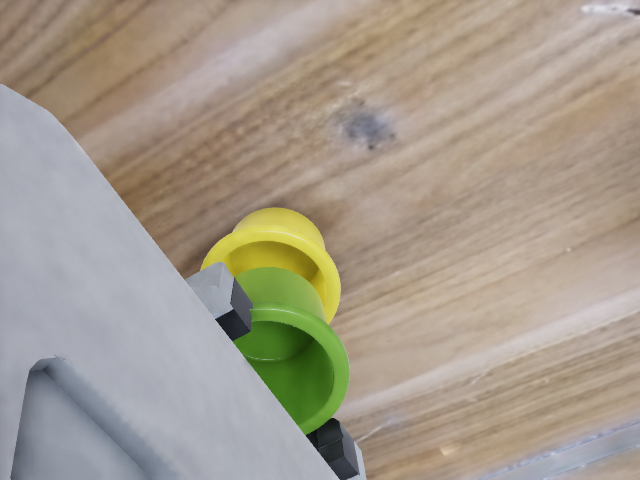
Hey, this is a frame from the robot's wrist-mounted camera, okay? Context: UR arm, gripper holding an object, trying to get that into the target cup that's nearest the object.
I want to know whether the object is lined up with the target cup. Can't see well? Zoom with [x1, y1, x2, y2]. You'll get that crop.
[170, 190, 390, 410]
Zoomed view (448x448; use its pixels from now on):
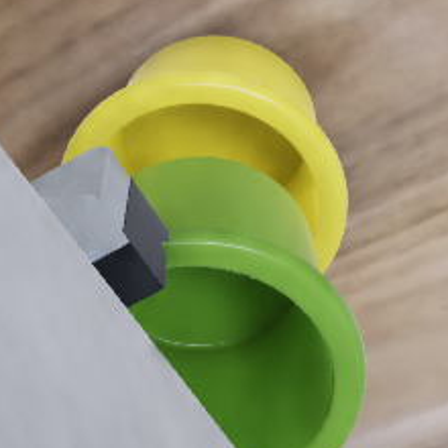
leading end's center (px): (201, 254)
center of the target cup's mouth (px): (201, 210)
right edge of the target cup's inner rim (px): (317, 231)
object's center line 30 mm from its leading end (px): (194, 360)
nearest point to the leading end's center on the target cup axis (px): (191, 260)
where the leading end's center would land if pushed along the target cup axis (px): (210, 205)
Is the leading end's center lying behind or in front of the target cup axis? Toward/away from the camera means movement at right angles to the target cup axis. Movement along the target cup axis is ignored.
in front
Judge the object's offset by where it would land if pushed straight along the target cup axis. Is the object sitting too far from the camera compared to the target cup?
No
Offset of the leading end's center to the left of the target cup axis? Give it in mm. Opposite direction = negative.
-1.5
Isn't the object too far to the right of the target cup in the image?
Yes
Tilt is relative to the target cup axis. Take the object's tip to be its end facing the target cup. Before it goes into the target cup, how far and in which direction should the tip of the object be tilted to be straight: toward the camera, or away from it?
2° toward the camera
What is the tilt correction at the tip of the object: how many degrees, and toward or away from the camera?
2° toward the camera
